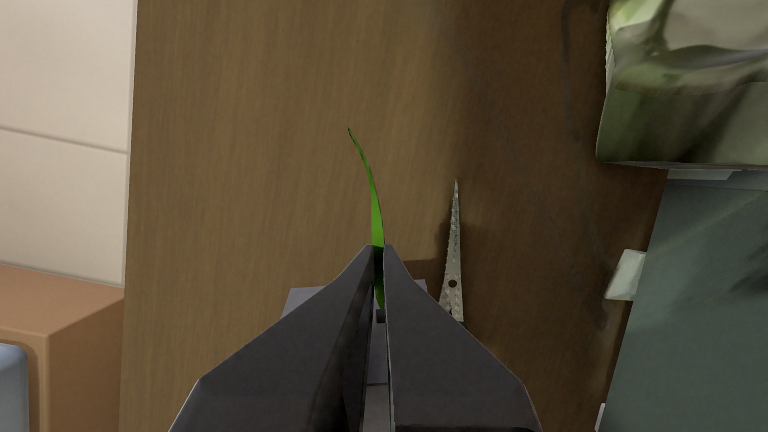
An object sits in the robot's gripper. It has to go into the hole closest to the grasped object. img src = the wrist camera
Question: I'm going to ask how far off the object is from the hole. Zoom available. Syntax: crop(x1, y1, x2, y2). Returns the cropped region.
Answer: crop(320, 240, 420, 340)
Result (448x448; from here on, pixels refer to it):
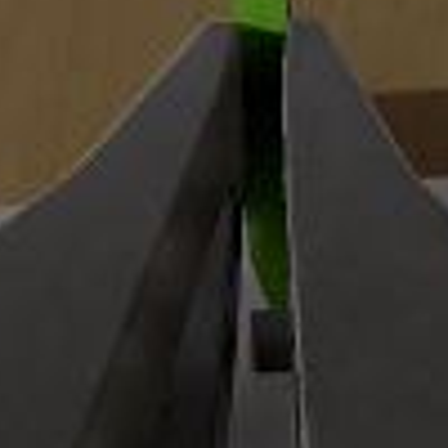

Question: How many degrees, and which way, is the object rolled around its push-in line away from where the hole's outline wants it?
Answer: 10° clockwise.

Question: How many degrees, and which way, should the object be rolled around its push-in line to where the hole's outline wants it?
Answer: 10° counterclockwise.

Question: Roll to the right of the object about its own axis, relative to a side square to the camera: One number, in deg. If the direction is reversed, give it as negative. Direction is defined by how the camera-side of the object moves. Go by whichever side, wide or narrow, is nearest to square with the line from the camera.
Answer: -13

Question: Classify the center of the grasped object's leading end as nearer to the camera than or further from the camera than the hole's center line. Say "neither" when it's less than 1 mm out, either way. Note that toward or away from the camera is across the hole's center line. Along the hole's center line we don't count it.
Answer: Further

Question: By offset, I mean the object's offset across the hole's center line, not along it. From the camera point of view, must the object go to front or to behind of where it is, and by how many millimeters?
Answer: To front, 3.1 mm

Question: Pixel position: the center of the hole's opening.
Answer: (306, 338)

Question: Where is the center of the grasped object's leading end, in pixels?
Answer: (280, 301)

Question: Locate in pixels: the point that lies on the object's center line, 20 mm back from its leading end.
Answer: (267, 159)

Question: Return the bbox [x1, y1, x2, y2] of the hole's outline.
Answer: [248, 303, 366, 374]

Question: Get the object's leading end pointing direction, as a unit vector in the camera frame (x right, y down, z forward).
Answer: [0.06, 0.84, 0.55]

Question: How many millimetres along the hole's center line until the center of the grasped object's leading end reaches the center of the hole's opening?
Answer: 2.1 mm

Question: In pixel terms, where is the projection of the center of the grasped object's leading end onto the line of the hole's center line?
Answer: (304, 324)
